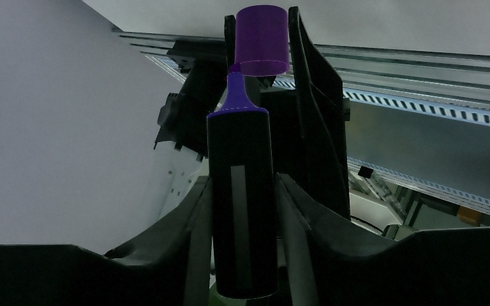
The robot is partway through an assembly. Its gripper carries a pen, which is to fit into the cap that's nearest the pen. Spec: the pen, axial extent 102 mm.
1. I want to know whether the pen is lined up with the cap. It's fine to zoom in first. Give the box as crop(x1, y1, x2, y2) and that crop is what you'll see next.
crop(130, 0, 320, 190)
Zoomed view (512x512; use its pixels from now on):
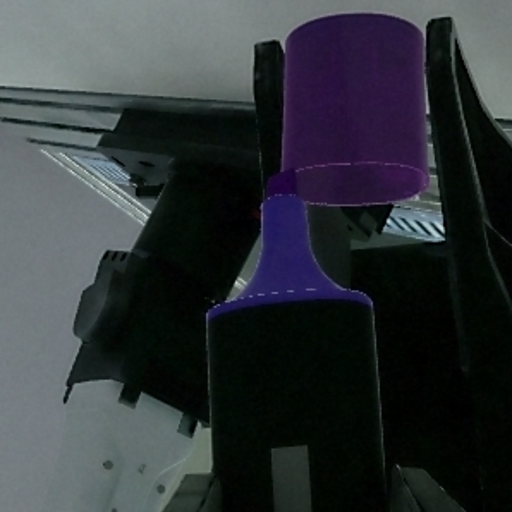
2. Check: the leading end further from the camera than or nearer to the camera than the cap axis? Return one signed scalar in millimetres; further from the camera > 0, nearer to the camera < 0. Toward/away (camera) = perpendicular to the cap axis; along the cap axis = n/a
-9.1
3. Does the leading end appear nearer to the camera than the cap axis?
Yes
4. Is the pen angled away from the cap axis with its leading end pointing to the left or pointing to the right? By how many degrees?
Left, 4.0 deg
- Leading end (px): (282, 170)
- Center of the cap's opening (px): (354, 184)
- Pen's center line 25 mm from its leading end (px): (289, 305)
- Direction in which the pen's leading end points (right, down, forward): [-0.06, -0.96, 0.27]
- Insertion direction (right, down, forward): [0.01, -0.97, 0.26]
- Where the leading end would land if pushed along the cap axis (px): (282, 158)
